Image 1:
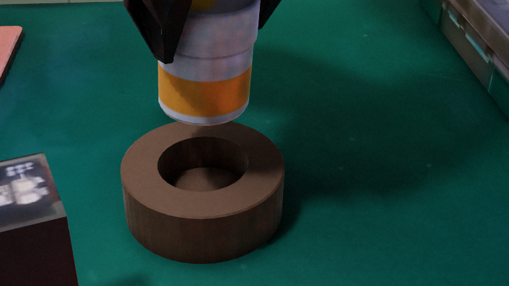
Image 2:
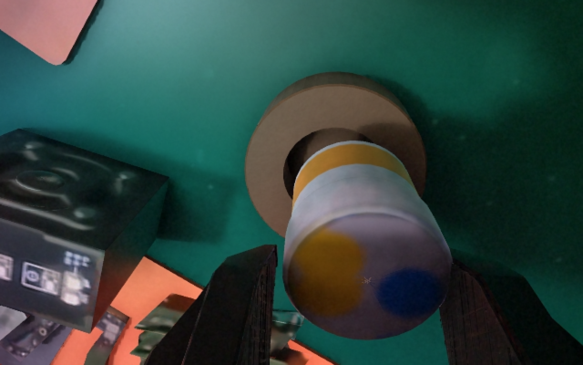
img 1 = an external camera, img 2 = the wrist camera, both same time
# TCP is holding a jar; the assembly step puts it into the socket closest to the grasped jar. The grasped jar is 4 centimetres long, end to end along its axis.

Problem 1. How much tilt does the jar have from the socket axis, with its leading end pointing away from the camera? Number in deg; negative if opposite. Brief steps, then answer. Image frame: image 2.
Leading end at (351, 191)
30 mm back along its center line: (359, 254)
If it were straight, that would be at (356, 250)
The difference has a component of 4.3 px further from the camera
At about 4.04 px/mm, that's 4.3 / 4.04 = 1.1 mm
Its back end leans asin(1.1 / 30) = 2° that way, so its leading end points nearer to the camera
=> -2
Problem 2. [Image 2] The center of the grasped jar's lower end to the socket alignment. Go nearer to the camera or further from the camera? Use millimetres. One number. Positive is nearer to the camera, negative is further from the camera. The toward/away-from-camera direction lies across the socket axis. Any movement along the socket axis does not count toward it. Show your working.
Image 2: leading end at (351, 191), socket at (334, 175)
Image 1: leading end at (203, 101), socket at (203, 162)
Let g be the gap along the axis, d the offset away from image 2's camera, and s the offset to the right in image 2
s ≈ 4.8 mm
In image 2 it looks 4.4 mm out along the axis: 0.38 g + 0.92 d - 0.04 s = 4.4
In image 1 it looks 21.1 mm out along the axis: 0.8 g - 0.44 d + 0.42 s = 21.1
Solving: g = 21.7 mm, d = -4.0 mm
=> -4.0
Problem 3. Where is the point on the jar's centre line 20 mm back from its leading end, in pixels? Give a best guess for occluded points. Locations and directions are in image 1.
(205, 49)
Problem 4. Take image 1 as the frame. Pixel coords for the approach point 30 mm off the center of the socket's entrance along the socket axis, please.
(201, 90)
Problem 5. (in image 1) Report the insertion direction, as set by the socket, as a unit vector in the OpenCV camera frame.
[-0.03, 0.81, 0.58]
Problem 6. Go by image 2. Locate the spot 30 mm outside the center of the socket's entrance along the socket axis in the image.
(334, 219)
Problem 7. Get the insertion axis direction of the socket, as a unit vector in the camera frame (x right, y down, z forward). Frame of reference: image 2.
[0.08, -0.40, 0.91]
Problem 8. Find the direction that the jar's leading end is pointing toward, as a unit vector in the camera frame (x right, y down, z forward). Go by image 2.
[0.06, -0.43, 0.90]
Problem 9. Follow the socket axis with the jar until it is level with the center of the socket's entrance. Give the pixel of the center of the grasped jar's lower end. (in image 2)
(348, 163)
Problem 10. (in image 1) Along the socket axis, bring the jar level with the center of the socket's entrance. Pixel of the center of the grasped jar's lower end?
(204, 152)
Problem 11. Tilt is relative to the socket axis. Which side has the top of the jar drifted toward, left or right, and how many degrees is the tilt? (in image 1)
Right, 2°
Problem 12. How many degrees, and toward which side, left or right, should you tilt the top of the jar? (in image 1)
2 degrees, left
